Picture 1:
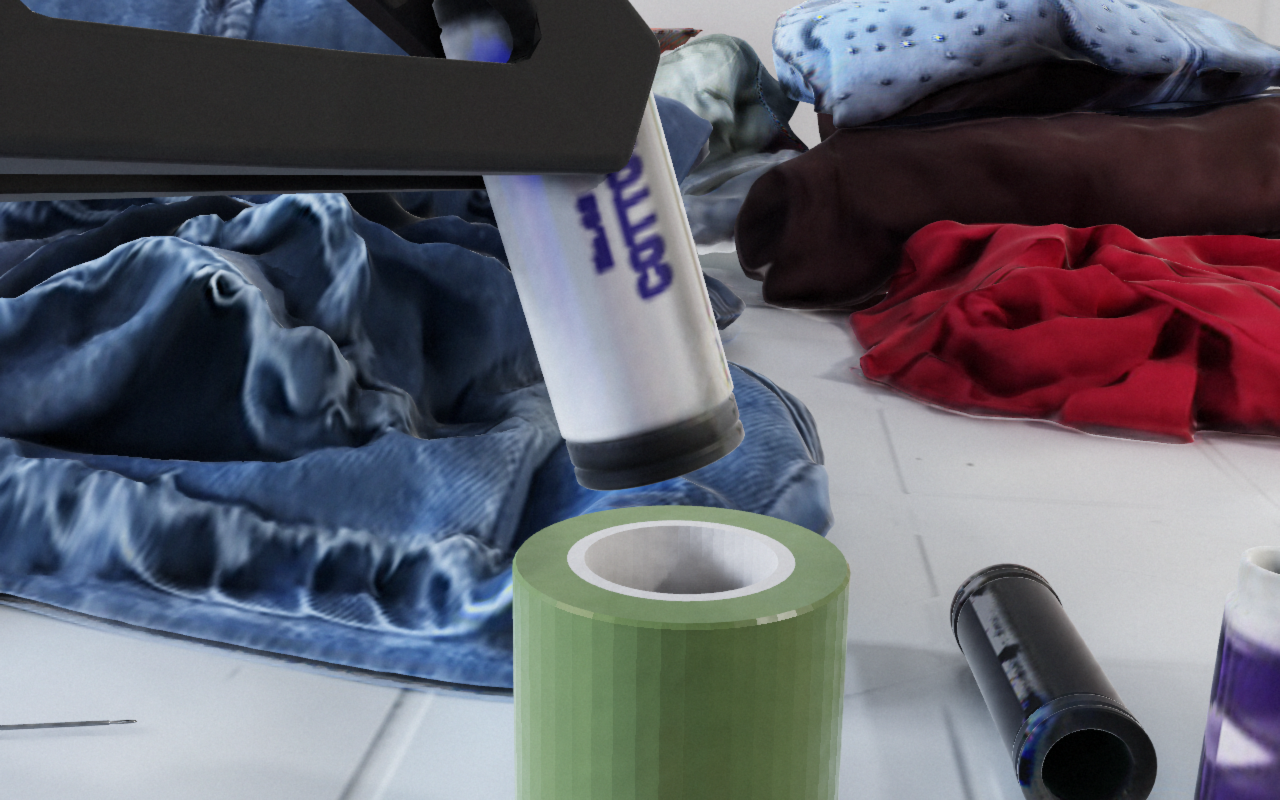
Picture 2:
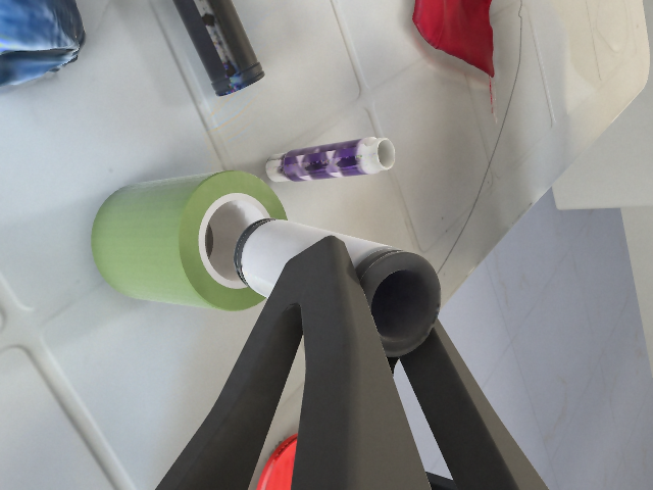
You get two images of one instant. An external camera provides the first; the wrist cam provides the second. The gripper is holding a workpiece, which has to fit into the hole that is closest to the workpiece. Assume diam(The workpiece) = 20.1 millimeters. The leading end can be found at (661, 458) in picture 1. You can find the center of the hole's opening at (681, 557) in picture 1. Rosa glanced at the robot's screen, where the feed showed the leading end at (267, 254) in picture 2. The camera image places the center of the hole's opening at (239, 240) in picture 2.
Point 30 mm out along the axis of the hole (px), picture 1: (686, 306)
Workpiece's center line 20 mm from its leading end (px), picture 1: (612, 289)
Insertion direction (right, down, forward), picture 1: [-0.01, 0.97, 0.24]
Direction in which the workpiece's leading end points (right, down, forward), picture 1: [0.27, 0.94, 0.21]
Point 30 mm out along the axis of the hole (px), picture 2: (314, 240)
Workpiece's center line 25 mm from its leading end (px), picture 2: (314, 272)
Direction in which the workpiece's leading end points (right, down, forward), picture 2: [-0.52, -0.15, 0.84]
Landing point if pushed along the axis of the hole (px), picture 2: (237, 254)
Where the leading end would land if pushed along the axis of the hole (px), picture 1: (659, 565)
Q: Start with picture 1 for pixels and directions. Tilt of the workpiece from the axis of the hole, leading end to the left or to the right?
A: Right
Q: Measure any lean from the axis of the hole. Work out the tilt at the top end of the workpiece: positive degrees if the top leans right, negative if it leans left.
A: -17°
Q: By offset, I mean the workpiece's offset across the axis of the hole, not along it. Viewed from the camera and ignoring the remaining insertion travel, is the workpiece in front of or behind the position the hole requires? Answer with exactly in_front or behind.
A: in_front
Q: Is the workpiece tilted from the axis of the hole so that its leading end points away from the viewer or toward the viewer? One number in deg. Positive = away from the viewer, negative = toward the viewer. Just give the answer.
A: -1
